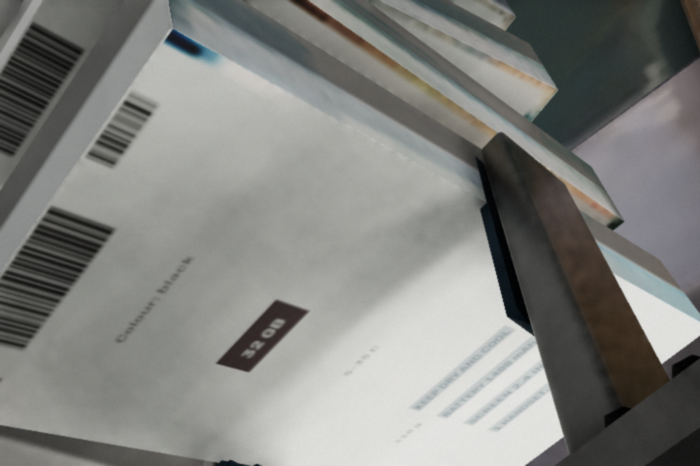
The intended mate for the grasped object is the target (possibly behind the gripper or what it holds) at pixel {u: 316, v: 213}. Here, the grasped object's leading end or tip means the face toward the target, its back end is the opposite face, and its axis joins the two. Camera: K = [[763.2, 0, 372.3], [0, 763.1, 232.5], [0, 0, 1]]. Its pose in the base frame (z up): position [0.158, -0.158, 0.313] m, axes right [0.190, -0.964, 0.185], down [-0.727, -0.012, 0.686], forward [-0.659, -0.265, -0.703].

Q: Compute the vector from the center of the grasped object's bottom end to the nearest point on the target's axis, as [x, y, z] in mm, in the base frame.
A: [2.5, 6.1, 0.0]
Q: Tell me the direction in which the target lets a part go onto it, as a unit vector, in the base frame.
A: [0.00, 0.00, -1.00]
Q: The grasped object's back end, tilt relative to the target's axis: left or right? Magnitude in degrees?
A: 4.6° right
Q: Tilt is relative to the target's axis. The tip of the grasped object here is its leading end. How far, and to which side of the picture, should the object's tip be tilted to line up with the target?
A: 4.6° to the right
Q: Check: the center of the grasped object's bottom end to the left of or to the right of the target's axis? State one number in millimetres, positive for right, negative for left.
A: 5.0
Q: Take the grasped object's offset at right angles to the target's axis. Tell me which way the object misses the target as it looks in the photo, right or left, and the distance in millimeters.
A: Right, 5.0 millimeters
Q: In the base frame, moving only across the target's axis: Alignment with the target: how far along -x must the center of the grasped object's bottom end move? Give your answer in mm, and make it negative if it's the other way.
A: -2.5
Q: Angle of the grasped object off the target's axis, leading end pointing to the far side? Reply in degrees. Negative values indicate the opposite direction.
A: -1.0
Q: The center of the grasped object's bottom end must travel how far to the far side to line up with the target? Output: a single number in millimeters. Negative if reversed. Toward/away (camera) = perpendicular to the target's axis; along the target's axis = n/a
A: -4.2
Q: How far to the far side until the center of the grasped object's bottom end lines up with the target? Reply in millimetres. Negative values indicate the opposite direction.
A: -4.2
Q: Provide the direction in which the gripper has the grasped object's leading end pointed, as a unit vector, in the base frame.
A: [-0.01, 0.08, -1.00]
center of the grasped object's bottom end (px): [351, 279]
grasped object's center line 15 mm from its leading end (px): [368, 328]
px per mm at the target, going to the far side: 2.9
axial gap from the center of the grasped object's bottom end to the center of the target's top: 20.4 mm
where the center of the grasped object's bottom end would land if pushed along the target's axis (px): [338, 220]
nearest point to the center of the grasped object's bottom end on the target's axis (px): [328, 272]
